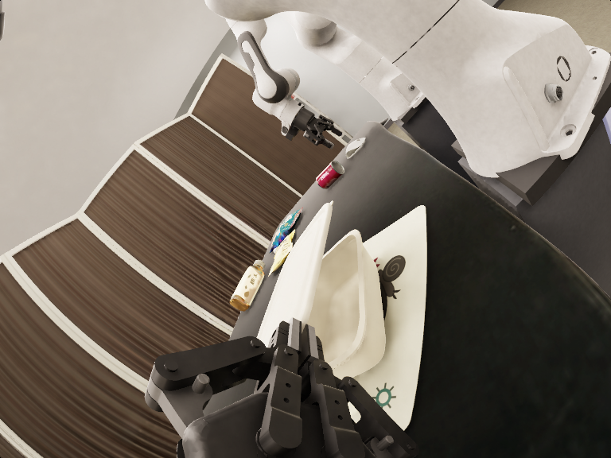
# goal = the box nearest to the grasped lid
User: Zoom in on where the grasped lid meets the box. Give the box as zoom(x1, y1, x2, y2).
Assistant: zoom(160, 108, 510, 458)
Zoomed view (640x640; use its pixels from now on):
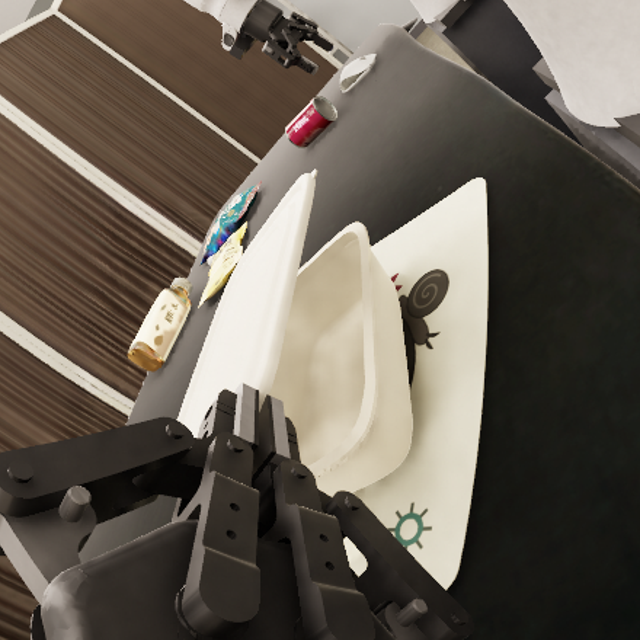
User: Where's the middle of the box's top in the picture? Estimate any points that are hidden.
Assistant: (295, 352)
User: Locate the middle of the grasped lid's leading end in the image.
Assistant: (245, 324)
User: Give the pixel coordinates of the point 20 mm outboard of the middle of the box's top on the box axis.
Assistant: (268, 334)
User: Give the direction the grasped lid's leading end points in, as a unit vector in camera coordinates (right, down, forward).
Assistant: [0.86, 0.48, 0.15]
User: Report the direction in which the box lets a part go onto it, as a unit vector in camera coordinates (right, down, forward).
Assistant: [0.79, 0.58, 0.21]
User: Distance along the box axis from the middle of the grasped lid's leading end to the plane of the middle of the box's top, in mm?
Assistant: 34.5 mm
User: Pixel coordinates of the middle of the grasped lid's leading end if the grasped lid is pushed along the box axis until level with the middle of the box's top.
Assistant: (293, 355)
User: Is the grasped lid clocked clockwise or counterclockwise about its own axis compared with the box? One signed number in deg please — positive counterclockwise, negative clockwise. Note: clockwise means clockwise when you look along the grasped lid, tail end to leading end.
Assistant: -8
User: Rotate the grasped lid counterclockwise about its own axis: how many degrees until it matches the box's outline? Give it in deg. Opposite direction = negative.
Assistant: 8
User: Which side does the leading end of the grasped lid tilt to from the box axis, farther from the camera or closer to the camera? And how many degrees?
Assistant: closer, 5 degrees
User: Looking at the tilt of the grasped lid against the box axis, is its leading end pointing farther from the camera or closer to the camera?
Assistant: closer
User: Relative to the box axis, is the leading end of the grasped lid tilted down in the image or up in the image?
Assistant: up
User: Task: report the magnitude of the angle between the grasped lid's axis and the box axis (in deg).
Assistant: 8 degrees
